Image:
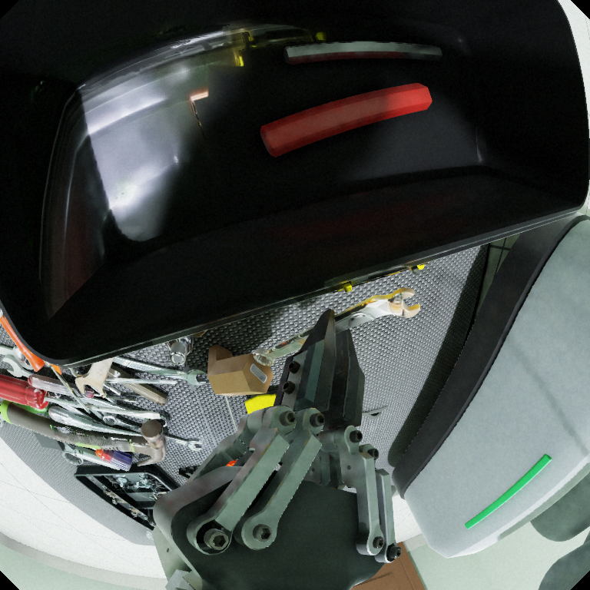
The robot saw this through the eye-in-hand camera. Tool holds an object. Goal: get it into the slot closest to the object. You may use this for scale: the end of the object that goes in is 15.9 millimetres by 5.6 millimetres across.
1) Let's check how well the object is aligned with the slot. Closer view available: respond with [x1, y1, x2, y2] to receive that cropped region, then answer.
[230, 300, 330, 400]
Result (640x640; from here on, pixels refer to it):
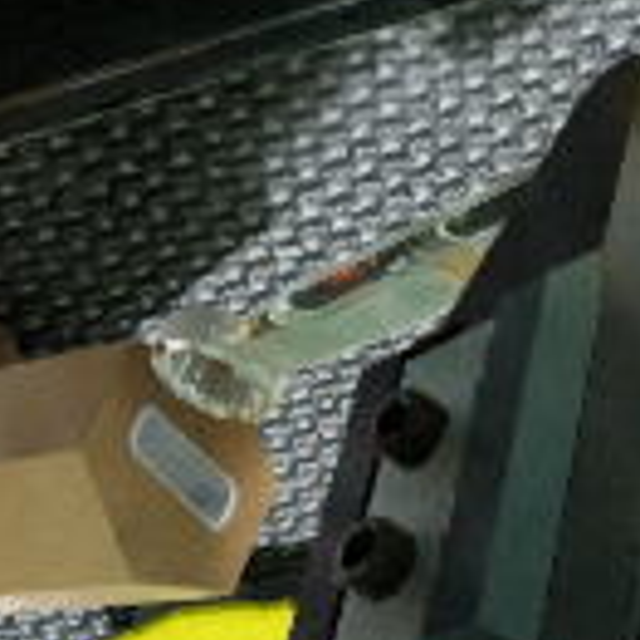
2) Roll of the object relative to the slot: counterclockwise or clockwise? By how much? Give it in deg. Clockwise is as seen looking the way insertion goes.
counterclockwise, 1.2°
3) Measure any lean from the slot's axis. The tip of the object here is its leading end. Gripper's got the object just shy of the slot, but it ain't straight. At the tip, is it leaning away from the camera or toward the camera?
Away
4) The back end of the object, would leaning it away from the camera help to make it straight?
Yes
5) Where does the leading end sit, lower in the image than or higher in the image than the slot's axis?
higher
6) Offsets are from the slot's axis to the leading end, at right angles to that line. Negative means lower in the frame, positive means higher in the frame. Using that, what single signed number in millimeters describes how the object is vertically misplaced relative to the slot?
+10.4 mm
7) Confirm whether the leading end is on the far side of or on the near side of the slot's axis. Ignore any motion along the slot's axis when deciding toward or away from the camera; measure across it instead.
near side
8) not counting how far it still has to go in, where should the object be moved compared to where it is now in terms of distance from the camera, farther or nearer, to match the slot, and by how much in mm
farther, 3.4 mm
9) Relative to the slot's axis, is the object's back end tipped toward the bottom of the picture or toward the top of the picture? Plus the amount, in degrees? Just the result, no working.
up, 4.6°
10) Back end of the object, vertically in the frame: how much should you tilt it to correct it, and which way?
4.6°, down
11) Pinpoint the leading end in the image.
(184, 379)
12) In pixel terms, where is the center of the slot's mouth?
(184, 468)
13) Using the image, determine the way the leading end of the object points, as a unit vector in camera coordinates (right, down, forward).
[-0.61, 0.38, 0.70]
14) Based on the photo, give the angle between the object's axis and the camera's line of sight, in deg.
33.0°
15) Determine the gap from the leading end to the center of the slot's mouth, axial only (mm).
6.2 mm
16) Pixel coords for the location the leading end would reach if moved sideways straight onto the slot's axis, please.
(221, 462)
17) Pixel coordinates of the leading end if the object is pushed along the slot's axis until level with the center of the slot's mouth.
(148, 386)
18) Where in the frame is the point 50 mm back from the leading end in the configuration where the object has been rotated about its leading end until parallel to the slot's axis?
(536, 300)
